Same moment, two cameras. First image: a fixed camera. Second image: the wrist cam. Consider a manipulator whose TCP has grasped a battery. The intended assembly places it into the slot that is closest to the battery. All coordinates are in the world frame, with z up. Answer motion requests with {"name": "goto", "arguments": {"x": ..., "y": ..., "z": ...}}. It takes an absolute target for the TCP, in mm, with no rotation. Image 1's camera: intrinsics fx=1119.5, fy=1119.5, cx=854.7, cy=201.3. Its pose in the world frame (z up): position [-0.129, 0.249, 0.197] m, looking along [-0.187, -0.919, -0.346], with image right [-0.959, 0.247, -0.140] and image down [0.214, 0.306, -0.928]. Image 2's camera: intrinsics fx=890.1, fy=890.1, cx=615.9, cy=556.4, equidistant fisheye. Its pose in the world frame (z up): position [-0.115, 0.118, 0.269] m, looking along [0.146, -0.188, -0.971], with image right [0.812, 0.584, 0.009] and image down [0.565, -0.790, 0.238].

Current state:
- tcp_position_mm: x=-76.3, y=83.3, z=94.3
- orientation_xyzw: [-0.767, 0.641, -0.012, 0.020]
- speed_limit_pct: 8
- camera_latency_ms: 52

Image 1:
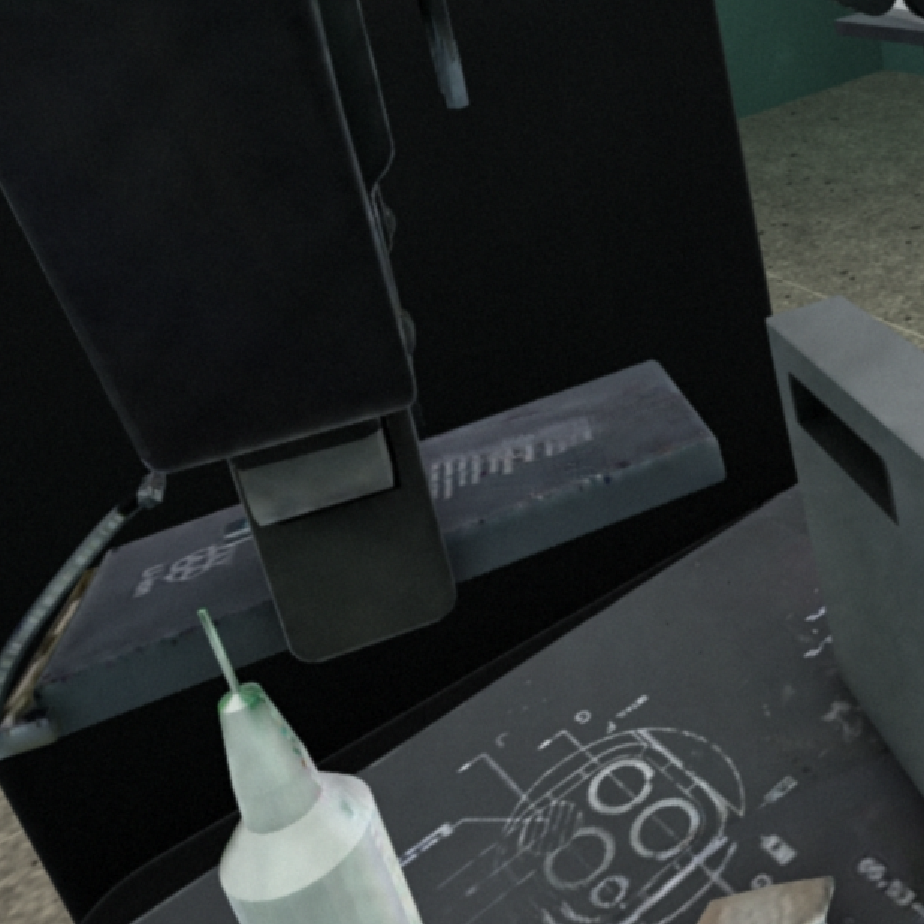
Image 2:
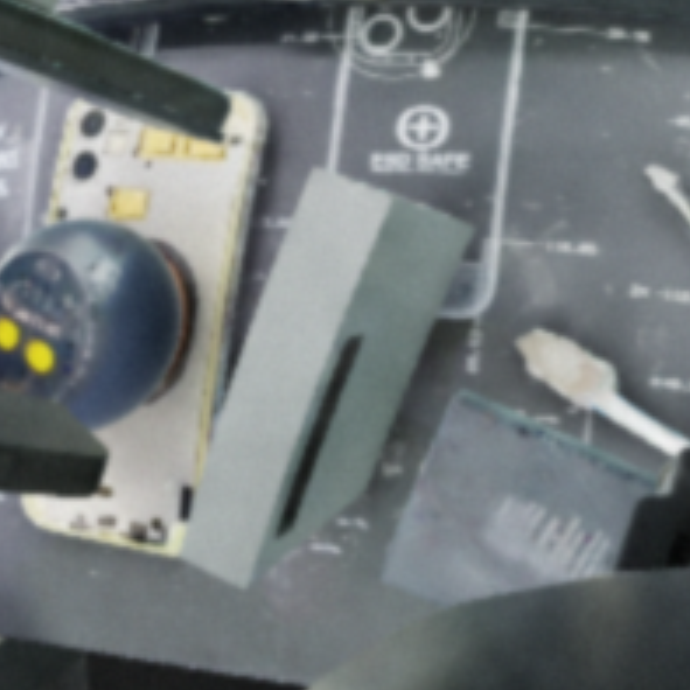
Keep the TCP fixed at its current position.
{"name": "goto", "arguments": {"x": -76.3, "y": 83.3, "z": 94.3}}
